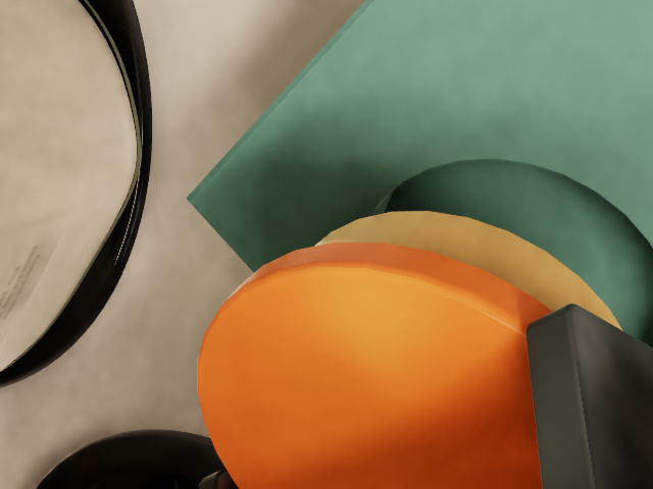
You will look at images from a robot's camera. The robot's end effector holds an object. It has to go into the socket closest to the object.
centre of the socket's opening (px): [499, 310]
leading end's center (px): [450, 365]
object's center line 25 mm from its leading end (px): [402, 460]
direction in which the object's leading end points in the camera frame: [0.44, -0.50, 0.75]
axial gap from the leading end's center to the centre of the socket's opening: 29 mm
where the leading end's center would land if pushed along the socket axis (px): [492, 290]
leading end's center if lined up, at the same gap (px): [459, 388]
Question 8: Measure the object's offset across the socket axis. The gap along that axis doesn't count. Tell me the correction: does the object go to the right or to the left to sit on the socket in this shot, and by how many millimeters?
To the right, 3 millimeters
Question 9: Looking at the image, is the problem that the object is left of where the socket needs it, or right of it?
It's left of it.
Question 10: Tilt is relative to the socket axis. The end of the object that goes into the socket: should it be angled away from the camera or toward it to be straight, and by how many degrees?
Away from the camera, 4°
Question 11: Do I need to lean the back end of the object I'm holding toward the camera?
Yes.
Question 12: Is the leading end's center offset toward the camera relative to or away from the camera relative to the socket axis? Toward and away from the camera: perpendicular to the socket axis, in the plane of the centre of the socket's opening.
toward
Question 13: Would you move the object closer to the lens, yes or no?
No
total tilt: 4°
